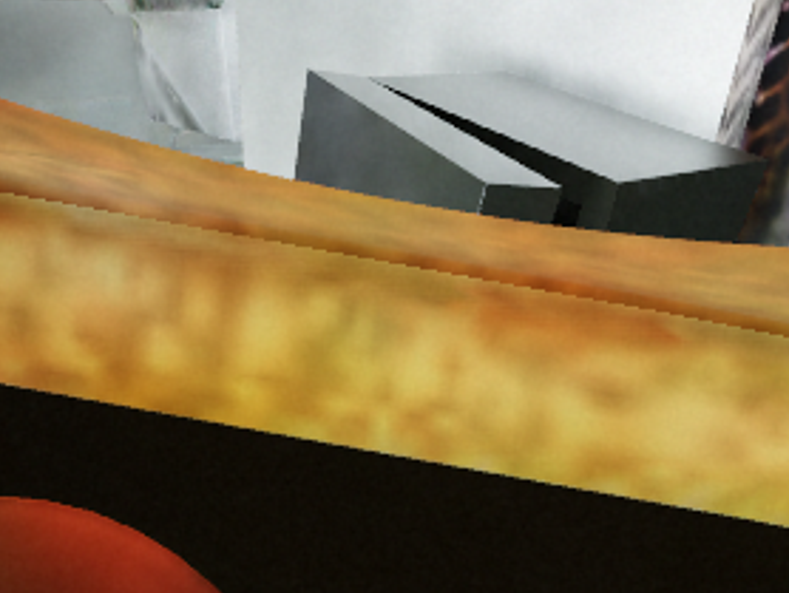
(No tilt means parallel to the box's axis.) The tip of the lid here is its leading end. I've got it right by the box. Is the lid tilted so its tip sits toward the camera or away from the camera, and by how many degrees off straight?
Tip toward the camera, 5°

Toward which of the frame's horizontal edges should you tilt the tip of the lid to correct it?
Toward the top edge

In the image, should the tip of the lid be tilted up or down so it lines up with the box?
up

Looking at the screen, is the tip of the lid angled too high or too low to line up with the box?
Too low
